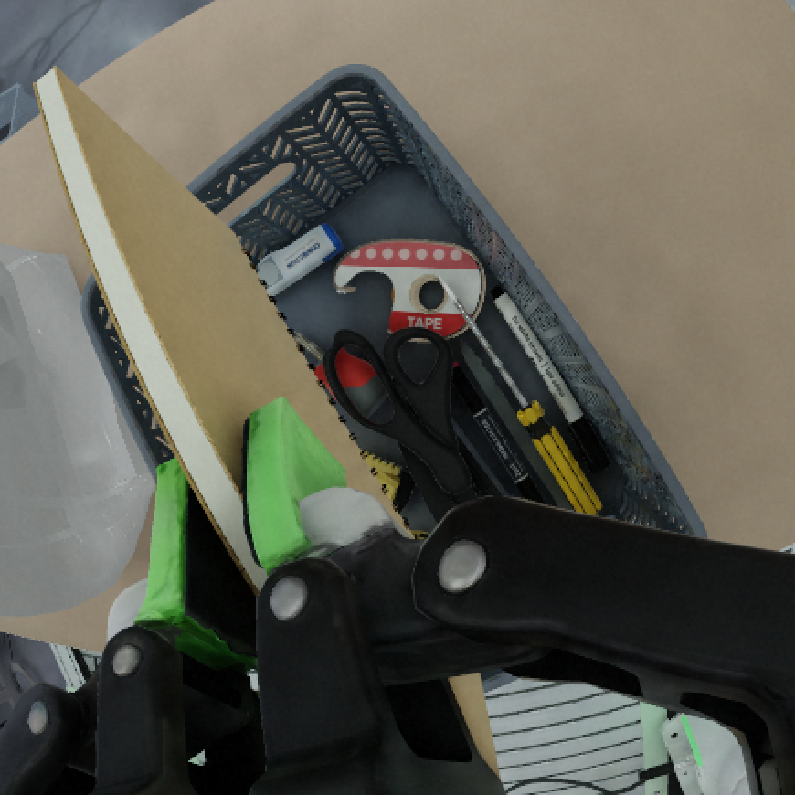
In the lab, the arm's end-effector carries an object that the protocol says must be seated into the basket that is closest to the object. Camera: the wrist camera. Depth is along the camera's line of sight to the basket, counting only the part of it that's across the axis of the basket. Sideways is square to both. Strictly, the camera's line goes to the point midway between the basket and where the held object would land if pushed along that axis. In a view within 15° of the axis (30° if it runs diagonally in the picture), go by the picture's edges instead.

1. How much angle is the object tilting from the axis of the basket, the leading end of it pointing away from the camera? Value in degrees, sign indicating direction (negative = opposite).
11

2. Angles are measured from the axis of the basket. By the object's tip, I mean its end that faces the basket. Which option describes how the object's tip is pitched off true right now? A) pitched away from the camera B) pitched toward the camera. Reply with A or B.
A

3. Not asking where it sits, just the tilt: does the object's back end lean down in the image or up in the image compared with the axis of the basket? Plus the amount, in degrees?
0 deg
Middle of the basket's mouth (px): (341, 427)
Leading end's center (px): (340, 432)
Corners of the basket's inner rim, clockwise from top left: (77, 296), (360, 57), (707, 560), (322, 735)
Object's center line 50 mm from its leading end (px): (319, 442)
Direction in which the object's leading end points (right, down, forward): [0.15, 0.22, 0.96]
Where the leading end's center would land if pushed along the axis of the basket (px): (342, 431)
